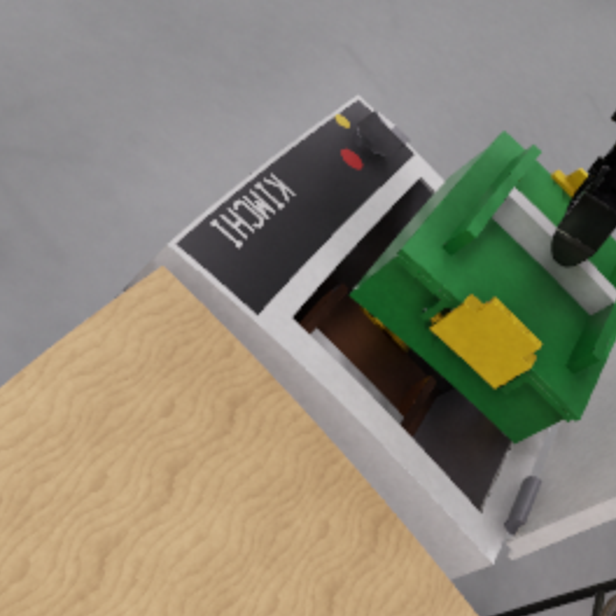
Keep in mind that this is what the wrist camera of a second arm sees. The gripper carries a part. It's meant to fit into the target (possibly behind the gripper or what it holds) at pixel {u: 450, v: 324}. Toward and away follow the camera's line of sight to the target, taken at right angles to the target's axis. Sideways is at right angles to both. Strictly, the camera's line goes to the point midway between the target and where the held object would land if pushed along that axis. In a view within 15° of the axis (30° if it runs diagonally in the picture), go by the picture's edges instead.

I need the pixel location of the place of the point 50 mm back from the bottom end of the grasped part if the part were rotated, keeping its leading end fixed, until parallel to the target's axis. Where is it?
(537, 268)
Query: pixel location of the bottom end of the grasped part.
(481, 298)
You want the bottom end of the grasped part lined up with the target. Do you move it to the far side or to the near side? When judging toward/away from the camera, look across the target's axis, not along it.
near side
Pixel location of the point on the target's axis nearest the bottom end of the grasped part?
(473, 311)
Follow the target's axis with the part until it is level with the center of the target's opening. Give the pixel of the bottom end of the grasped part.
(458, 310)
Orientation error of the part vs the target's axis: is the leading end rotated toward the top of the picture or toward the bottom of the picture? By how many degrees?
down, 4.3 deg
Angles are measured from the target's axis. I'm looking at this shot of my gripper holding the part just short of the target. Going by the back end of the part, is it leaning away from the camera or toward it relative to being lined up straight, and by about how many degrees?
Toward the camera, 6.6°
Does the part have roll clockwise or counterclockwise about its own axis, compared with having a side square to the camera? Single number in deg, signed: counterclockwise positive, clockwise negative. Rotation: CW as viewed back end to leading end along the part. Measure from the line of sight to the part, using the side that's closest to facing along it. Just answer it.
12.8
